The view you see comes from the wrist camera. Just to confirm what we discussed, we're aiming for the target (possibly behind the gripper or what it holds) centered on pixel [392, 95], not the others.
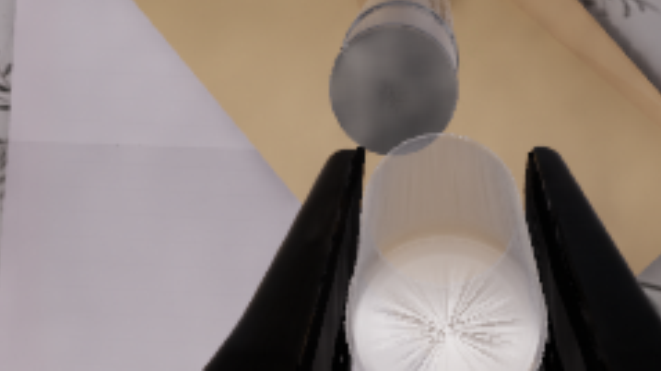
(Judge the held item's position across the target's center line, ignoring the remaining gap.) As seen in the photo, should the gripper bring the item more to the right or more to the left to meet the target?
It should bring it more to the left.
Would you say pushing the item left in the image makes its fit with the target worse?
No
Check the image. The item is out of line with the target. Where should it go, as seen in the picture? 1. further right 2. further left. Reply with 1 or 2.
2
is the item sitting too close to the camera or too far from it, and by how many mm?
too far from the camera, 16.3 mm
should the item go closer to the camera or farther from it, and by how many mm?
closer to the camera, 16.3 mm
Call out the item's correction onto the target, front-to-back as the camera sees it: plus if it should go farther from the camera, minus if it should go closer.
-16.3 mm
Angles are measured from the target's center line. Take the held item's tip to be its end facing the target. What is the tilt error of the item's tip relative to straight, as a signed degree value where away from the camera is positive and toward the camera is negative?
-5°
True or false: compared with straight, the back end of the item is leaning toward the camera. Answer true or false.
false
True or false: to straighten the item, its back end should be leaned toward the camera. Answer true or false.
true
